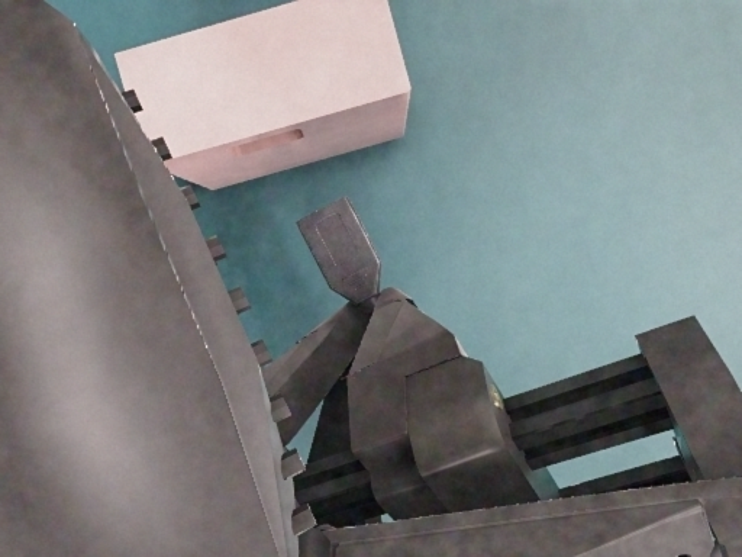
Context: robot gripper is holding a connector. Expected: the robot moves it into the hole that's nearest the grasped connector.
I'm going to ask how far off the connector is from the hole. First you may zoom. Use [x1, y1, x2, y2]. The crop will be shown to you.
[100, 50, 440, 390]
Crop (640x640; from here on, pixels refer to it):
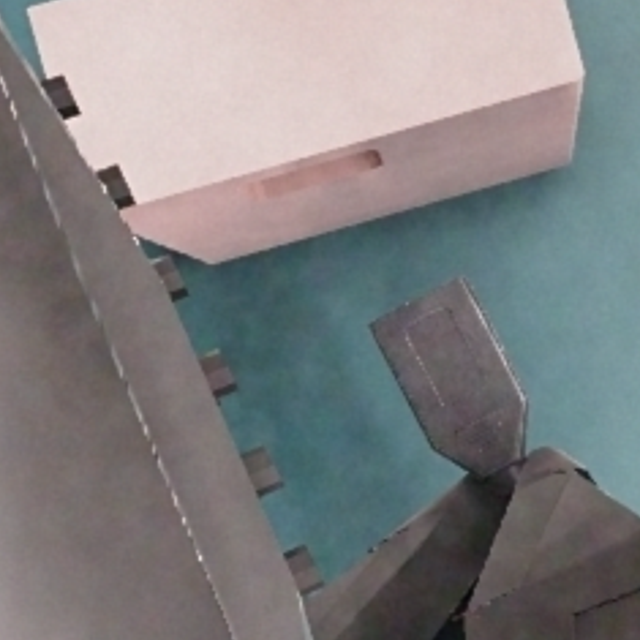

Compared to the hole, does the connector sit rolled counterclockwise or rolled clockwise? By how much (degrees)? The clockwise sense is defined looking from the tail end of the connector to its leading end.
Clockwise, 1 degree

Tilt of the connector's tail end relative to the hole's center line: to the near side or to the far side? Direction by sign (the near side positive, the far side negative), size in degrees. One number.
0

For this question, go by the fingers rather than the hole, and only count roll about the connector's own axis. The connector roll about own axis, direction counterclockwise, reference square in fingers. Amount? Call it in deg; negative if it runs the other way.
-15

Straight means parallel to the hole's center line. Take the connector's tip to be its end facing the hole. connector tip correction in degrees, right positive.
12

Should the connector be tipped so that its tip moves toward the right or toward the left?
Its tip should move toward the right.

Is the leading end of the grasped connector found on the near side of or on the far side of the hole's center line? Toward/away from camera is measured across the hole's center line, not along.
Far side

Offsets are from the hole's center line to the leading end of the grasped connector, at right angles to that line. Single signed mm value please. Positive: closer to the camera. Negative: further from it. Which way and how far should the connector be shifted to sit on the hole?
3.5

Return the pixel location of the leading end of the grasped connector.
(416, 299)

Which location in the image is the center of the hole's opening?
(313, 176)

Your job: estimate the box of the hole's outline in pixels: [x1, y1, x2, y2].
[234, 147, 386, 202]

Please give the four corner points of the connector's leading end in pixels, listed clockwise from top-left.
(365, 322), (463, 272), (465, 276), (372, 325)

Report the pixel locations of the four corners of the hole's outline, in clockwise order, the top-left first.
(234, 187), (375, 147), (386, 165), (256, 202)

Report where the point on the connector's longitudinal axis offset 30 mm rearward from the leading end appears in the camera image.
(501, 464)

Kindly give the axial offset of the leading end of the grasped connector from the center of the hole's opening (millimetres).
22.5 mm

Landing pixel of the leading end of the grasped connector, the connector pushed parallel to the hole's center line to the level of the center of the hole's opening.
(379, 164)

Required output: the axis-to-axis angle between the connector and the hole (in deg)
12 degrees
